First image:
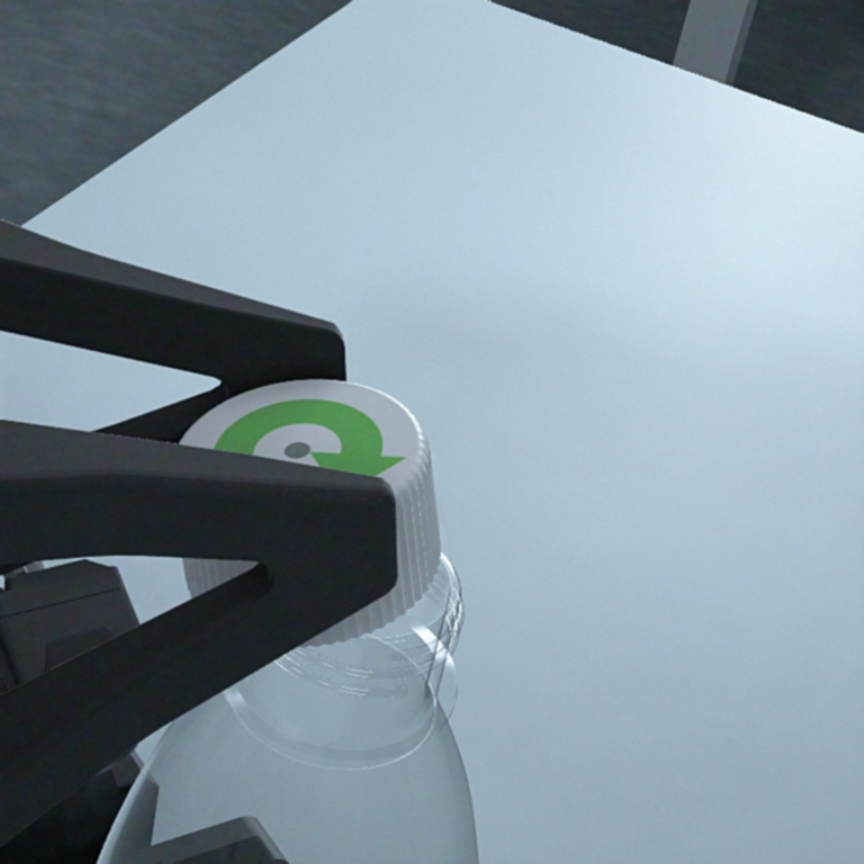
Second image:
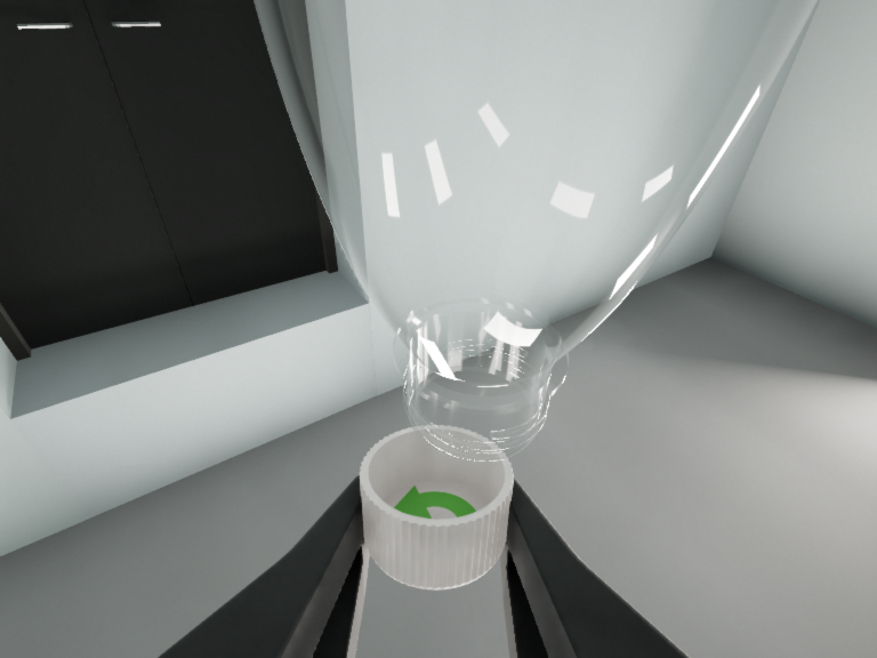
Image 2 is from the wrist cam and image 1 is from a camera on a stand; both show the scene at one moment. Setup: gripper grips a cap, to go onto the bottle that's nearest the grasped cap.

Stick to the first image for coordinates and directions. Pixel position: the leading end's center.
(313, 559)
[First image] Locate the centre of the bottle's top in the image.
(358, 574)
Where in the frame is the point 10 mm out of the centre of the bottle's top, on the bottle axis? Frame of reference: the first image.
(371, 513)
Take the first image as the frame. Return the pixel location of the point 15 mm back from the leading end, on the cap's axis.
(299, 463)
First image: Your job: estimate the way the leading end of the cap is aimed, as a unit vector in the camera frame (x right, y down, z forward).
[0.07, 0.79, 0.61]
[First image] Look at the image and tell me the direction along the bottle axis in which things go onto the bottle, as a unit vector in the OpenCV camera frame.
[-0.19, 0.81, 0.55]
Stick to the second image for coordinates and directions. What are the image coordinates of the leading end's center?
(436, 467)
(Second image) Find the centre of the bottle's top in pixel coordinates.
(473, 410)
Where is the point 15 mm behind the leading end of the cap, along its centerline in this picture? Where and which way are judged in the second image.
(435, 523)
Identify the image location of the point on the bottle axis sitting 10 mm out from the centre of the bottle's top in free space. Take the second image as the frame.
(470, 441)
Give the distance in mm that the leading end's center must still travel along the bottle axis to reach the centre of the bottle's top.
8 mm
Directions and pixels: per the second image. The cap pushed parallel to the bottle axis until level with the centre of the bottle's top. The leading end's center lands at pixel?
(437, 441)
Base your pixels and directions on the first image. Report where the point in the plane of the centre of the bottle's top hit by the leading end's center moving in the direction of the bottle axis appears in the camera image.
(303, 611)
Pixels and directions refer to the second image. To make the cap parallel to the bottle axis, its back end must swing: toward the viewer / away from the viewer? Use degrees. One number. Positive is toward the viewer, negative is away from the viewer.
-15
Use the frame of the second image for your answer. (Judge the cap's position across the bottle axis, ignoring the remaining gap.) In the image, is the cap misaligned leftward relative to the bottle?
Yes
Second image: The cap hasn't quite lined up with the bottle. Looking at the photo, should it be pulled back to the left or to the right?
It should be pulled back to the right.
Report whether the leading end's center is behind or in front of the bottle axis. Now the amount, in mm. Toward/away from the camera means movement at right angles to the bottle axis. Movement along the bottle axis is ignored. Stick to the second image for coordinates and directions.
In front, 9 mm
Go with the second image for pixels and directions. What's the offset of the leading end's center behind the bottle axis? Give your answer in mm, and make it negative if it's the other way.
-9
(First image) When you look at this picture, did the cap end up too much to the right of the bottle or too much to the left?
left
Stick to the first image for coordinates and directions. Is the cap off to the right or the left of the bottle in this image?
The left
